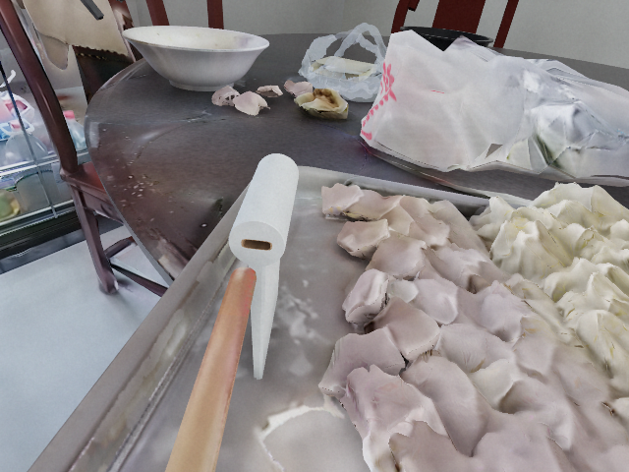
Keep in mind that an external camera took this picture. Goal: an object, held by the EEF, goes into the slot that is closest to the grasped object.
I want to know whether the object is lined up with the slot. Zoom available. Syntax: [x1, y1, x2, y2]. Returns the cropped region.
[160, 210, 310, 360]
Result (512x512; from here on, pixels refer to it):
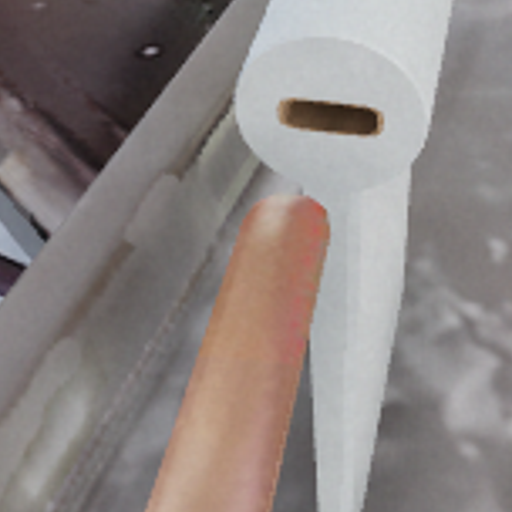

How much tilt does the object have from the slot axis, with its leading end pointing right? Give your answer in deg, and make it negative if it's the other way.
-1.3

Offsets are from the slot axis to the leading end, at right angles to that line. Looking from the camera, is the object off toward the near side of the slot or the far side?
Far side

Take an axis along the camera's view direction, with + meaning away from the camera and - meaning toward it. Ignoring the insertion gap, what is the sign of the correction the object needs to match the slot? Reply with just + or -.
-

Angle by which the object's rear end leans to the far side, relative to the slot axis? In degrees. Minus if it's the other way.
0.9

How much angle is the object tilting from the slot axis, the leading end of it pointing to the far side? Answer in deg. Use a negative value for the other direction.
-0.9

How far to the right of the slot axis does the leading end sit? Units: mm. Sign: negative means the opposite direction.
-0.8

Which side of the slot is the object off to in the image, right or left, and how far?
Left, 0.8 mm

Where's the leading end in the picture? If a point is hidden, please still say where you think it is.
(293, 204)

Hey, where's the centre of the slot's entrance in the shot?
(330, 117)

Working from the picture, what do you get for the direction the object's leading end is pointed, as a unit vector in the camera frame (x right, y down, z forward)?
[0.03, -0.59, 0.80]

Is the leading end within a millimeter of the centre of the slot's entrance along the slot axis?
no

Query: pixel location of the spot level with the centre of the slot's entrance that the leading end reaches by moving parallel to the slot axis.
(312, 144)
